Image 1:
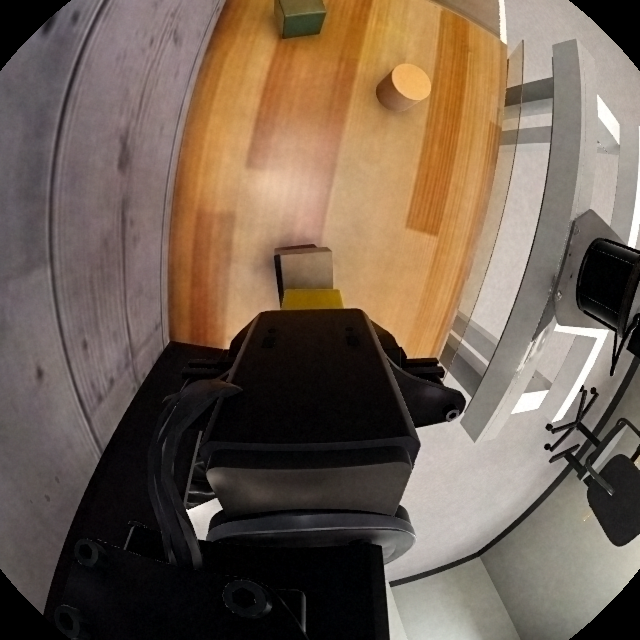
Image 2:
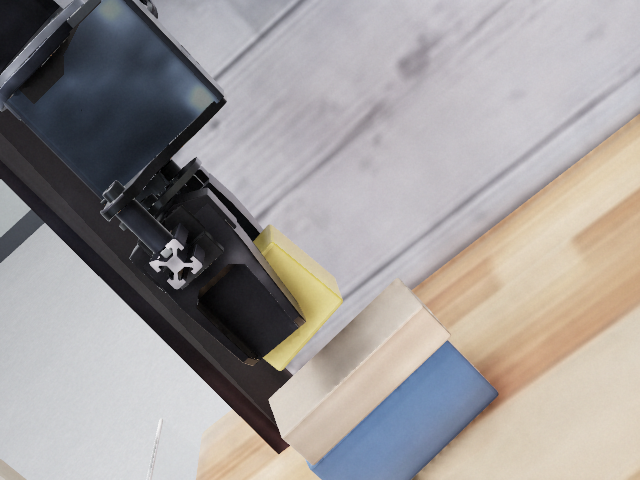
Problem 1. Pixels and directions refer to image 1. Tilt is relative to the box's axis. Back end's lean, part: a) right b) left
b
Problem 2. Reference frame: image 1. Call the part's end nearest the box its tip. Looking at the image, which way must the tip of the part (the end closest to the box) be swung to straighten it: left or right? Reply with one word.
left
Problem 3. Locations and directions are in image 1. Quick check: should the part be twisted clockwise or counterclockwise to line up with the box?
counterclockwise
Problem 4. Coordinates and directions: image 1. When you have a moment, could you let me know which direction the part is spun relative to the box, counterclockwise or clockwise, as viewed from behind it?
Clockwise
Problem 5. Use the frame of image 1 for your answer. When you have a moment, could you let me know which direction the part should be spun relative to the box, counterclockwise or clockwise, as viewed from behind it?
Counterclockwise
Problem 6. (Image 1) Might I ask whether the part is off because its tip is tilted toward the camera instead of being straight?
Yes
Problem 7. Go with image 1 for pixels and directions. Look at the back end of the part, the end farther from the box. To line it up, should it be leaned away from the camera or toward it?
Toward it
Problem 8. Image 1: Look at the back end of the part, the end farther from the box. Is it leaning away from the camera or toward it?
Away
